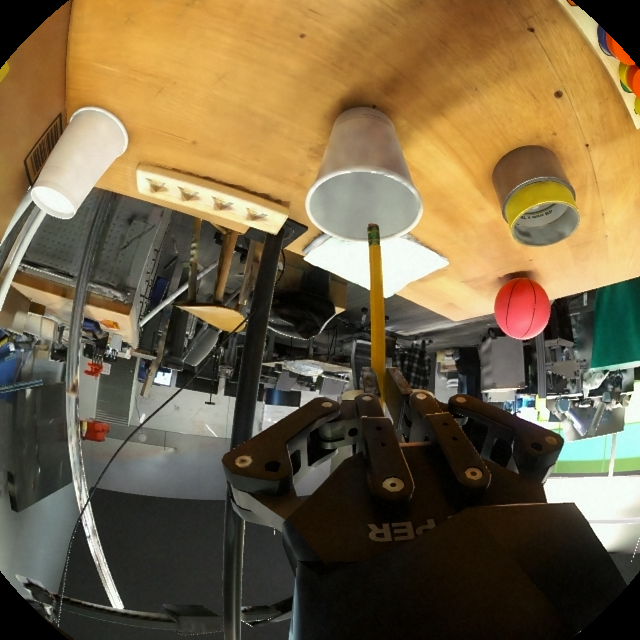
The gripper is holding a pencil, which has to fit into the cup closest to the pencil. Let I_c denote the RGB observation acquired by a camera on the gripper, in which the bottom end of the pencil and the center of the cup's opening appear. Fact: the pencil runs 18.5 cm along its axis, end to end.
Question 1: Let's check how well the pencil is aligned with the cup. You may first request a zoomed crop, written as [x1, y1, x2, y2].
[240, 90, 510, 360]
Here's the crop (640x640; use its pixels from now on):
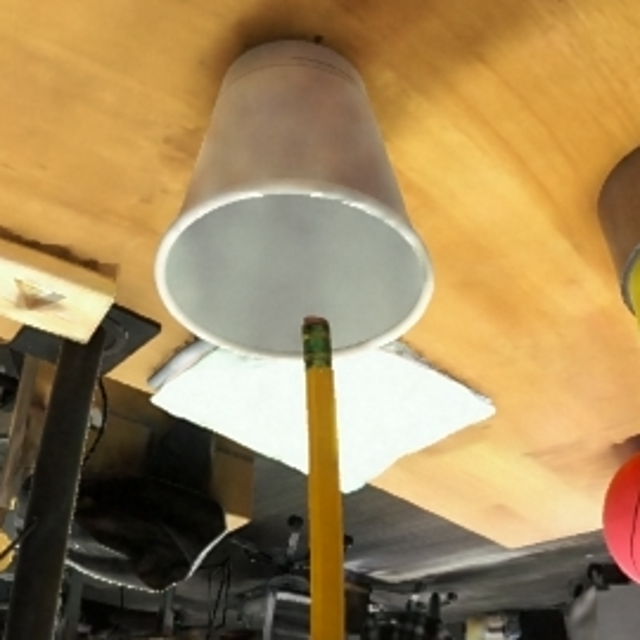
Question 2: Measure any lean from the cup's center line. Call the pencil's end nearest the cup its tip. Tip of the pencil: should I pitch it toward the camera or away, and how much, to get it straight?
Away, 6°
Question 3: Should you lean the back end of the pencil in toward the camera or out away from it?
toward
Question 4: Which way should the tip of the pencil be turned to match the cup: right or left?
Right
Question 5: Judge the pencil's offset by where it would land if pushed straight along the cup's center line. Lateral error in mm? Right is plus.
7 mm
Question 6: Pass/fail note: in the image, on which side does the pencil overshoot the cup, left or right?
Right
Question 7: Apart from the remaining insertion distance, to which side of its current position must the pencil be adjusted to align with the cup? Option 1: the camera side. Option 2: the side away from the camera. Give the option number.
2
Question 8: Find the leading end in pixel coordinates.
(315, 317)
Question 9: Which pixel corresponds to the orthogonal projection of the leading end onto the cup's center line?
(292, 324)
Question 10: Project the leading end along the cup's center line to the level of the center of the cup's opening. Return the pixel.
(315, 281)
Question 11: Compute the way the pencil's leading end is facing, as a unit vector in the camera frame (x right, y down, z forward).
[0.02, -0.98, 0.20]
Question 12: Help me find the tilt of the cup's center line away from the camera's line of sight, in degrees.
51 deg
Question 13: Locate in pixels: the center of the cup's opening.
(293, 288)
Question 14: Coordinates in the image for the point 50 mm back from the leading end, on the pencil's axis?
(323, 475)
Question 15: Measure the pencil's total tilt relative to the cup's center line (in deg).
7 deg
